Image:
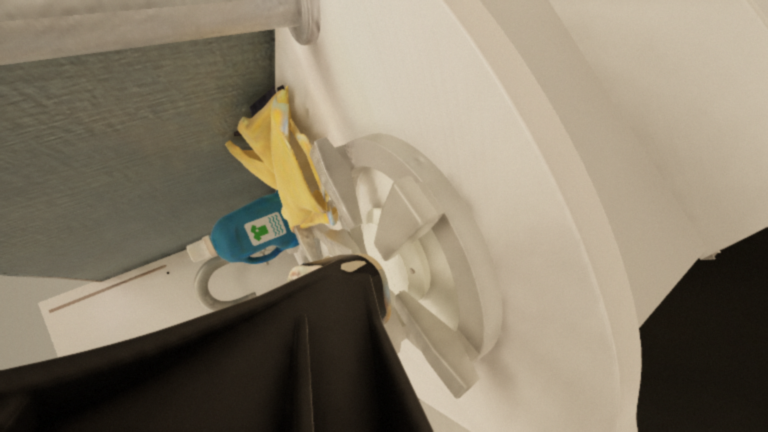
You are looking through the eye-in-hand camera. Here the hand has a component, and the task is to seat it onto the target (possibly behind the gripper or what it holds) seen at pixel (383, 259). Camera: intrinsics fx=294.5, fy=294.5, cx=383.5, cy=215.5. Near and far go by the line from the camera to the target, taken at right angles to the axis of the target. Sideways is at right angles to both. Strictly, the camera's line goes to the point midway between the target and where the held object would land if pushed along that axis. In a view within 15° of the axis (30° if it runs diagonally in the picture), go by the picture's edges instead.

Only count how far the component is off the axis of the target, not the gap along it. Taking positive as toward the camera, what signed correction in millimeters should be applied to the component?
-29.1 mm
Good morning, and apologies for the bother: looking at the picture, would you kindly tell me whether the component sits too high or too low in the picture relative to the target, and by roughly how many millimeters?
Too low, by 7.3 mm
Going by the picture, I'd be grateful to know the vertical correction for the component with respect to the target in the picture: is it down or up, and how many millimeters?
Up, 7.3 mm
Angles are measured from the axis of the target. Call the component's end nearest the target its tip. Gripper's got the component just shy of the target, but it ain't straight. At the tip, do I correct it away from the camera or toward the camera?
Toward
